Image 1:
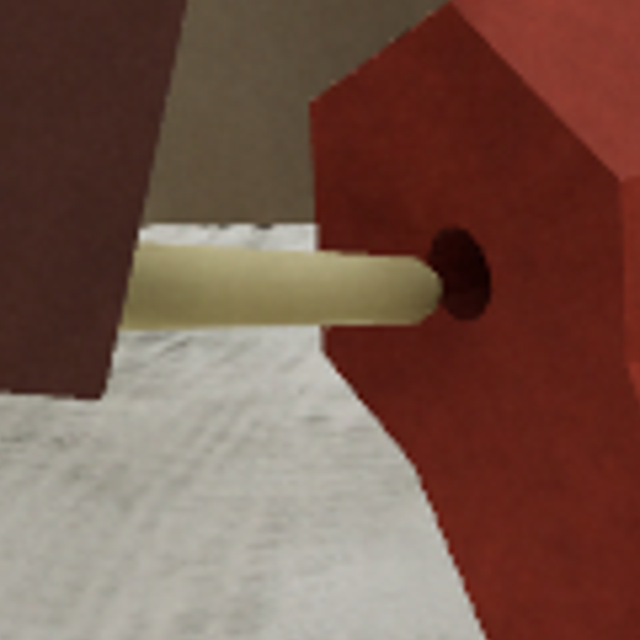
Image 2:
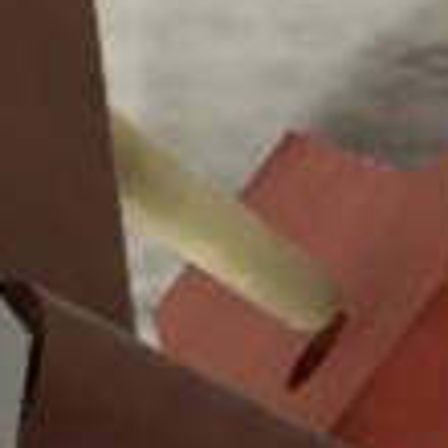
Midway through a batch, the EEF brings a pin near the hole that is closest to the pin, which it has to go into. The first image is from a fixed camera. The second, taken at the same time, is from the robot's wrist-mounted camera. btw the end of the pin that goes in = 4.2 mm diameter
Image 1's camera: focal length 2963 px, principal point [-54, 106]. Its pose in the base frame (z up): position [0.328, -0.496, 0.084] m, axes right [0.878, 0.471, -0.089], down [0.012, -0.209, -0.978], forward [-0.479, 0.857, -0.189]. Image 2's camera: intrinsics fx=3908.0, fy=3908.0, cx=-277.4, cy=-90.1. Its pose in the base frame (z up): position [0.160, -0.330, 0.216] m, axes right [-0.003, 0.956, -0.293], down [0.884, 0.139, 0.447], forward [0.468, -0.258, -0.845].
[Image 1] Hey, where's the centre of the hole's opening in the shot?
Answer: [459, 274]
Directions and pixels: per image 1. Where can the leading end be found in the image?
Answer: [428, 291]
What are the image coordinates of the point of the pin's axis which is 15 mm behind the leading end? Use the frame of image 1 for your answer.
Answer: [180, 287]
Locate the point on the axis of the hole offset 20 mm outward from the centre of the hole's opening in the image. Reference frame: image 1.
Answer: [142, 352]
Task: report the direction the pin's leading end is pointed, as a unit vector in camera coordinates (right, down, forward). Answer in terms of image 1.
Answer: [0.91, 0.04, 0.41]
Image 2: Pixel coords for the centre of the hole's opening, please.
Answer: [316, 351]
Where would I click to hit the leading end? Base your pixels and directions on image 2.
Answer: [326, 311]
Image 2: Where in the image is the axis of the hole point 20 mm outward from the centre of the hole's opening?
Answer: [11, 127]
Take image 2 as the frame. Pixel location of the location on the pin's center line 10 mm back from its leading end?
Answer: [182, 209]
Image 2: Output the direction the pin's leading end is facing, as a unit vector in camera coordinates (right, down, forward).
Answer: [0.79, 0.56, 0.25]
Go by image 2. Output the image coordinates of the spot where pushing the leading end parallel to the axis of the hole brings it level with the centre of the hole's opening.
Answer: [339, 320]
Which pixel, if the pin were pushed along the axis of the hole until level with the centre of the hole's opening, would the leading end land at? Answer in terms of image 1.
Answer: [440, 288]
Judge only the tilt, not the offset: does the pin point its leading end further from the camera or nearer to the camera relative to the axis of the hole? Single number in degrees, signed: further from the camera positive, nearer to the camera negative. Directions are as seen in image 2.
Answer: 13
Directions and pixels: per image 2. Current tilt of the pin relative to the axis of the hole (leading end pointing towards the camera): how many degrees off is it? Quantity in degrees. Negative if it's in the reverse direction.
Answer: -13
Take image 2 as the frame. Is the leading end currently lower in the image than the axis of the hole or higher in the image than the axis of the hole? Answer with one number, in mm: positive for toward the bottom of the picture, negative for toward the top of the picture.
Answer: -2.0
